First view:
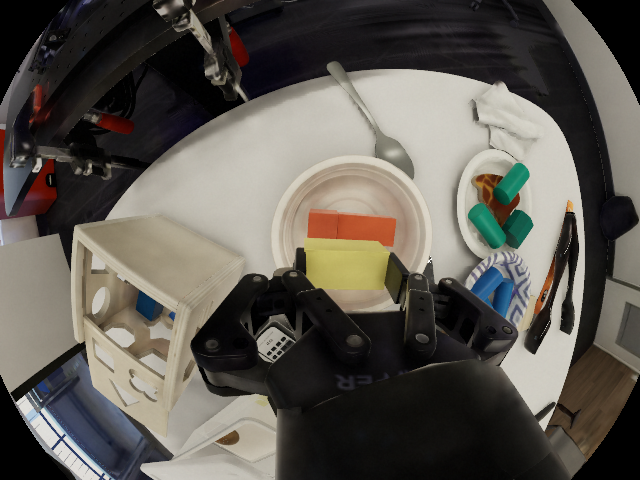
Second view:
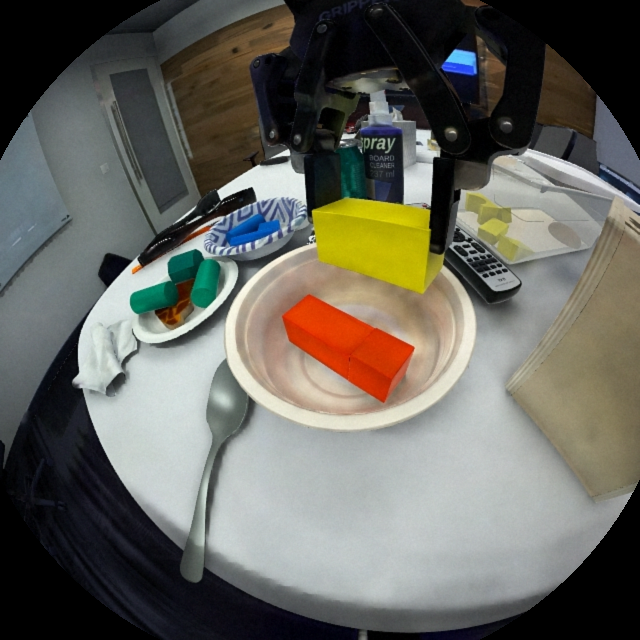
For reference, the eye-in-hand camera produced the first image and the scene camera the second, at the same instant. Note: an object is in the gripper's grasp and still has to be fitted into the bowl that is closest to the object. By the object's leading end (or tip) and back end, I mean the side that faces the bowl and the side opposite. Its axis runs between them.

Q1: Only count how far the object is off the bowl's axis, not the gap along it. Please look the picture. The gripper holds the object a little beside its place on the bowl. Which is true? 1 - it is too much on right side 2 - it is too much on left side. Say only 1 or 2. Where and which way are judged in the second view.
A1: 1

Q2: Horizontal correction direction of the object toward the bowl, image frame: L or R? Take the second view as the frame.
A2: L

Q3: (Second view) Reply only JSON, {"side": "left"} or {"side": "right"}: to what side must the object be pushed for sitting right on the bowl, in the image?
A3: {"side": "left"}

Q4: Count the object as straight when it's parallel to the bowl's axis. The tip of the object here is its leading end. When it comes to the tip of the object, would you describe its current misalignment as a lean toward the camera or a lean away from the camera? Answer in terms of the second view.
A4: Toward

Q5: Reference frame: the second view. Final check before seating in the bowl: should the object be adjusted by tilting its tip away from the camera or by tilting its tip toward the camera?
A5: It should be adjusted by tilting its tip 7.4° away from the camera.
